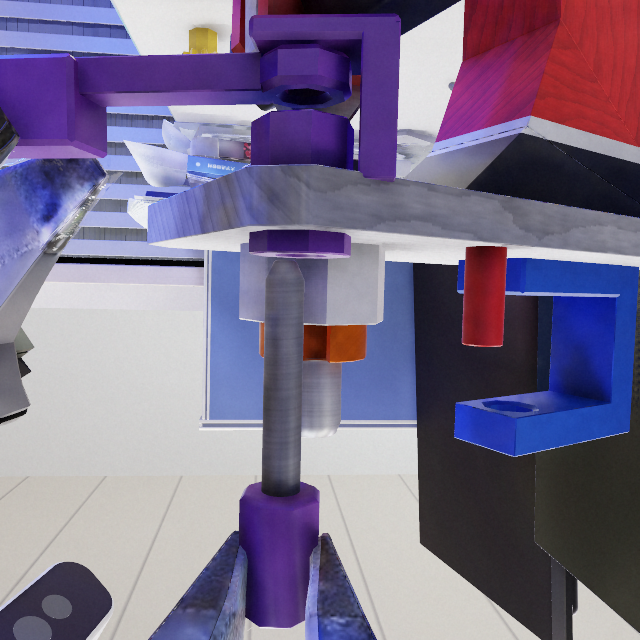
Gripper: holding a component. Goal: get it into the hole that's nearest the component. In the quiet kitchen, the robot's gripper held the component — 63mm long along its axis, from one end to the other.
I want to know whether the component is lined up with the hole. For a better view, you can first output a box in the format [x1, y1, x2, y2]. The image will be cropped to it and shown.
[80, 230, 340, 490]
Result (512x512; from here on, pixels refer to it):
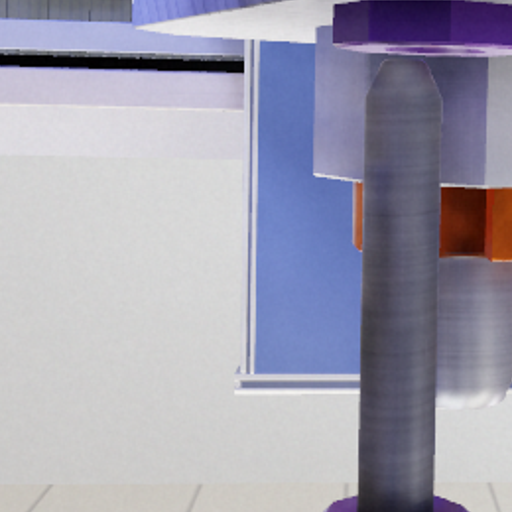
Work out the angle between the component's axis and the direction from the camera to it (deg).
86.1°
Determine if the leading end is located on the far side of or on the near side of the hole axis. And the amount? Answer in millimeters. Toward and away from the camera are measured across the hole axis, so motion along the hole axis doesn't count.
Can't tell exactly from this view: somewhere between 19 mm to the near side and 4 mm to the near side. A closer look or another angle would help.
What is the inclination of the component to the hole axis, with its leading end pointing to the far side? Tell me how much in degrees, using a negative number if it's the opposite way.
1.3
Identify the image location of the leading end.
(404, 59)
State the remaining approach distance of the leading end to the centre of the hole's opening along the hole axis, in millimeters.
1 mm
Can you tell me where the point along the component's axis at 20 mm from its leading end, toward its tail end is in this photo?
(400, 280)
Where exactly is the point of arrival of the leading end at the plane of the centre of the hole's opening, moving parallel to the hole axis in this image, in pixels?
(404, 45)
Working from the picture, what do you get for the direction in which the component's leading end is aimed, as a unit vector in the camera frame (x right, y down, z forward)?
[0.02, -1.00, -0.04]
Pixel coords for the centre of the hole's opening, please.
(434, 50)
